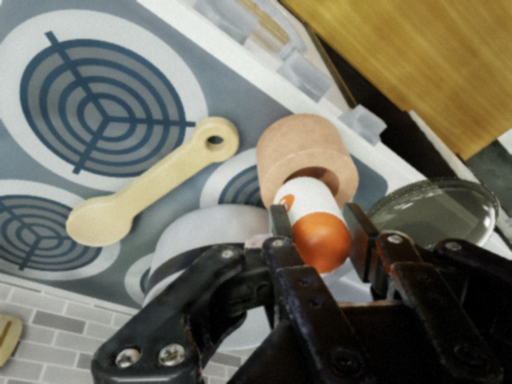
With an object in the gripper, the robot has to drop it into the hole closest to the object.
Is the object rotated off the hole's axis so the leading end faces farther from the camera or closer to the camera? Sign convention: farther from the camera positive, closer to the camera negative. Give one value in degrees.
24
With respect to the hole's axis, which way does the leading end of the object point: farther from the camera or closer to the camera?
farther
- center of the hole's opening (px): (309, 189)
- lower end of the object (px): (302, 204)
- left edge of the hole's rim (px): (280, 197)
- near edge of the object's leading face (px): (294, 177)
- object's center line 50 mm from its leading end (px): (320, 244)
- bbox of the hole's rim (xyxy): [280, 166, 339, 210]
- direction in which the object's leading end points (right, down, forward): [-0.03, -0.33, 0.94]
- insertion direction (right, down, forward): [-0.08, -0.68, 0.73]
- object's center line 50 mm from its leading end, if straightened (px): (321, 278)
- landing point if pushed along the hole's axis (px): (300, 194)
